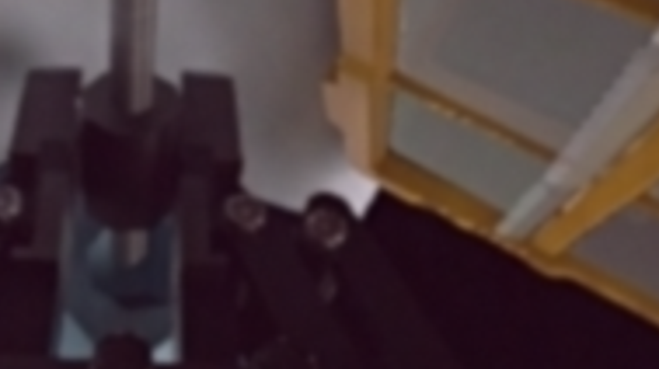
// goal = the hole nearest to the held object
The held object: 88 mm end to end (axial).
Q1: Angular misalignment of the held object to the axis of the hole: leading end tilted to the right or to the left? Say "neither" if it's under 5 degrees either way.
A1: neither

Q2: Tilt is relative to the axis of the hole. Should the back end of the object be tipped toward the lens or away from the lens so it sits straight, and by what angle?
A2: Toward the lens, 7°

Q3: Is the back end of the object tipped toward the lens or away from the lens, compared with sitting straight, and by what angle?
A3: Away from the lens, 7°

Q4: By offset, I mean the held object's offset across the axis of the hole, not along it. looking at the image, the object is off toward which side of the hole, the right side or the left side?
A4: the left side

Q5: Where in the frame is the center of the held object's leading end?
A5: [127, 259]

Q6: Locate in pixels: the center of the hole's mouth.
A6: [141, 261]

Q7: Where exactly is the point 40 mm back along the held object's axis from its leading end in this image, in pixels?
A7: [131, 70]

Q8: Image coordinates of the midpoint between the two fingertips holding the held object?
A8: [130, 94]

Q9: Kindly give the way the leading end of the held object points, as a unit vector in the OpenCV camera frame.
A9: [-0.04, 0.73, 0.68]

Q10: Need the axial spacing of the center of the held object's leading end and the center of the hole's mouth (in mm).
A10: 1 mm

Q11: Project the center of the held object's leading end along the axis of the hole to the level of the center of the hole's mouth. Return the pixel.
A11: [127, 263]

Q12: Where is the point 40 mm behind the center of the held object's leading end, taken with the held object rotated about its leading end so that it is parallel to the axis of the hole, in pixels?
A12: [128, 95]
